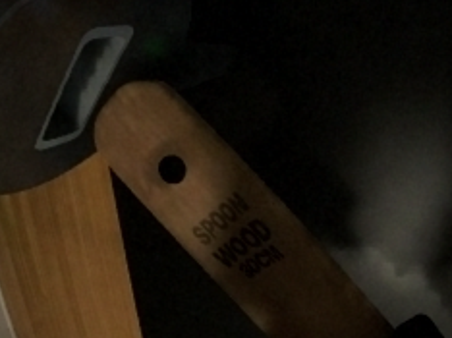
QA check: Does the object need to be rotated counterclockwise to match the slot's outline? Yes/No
Yes
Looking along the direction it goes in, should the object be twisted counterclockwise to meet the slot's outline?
Yes.
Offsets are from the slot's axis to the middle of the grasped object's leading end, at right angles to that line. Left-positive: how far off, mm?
-3.7 mm
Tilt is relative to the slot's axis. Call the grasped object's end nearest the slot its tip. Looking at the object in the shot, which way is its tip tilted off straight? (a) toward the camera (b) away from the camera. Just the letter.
a
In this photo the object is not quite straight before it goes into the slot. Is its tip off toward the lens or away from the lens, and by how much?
Toward the lens, 6°
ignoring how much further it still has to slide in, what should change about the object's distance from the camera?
make it closer
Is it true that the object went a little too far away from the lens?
Yes
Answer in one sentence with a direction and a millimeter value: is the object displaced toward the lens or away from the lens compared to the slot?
It is displaced 11.5 mm away from the lens.
